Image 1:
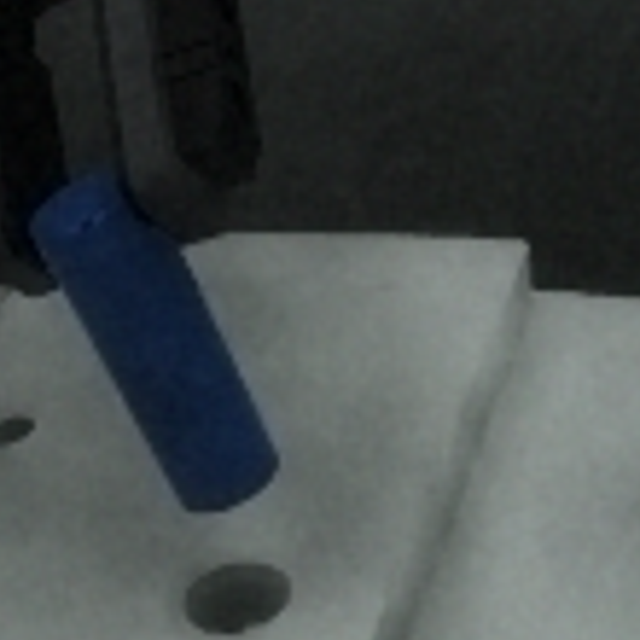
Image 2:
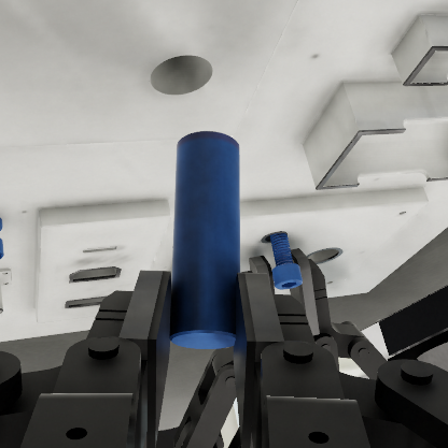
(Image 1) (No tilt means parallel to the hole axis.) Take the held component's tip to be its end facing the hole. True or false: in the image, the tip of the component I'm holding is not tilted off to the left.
True

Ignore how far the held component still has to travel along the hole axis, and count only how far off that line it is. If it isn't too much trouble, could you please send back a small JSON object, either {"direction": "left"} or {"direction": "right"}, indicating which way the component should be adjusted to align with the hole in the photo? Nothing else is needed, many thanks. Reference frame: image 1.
{"direction": "left"}

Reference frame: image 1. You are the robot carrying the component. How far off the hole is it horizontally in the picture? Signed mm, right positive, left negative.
+2.5 mm

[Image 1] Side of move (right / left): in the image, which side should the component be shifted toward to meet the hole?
Left
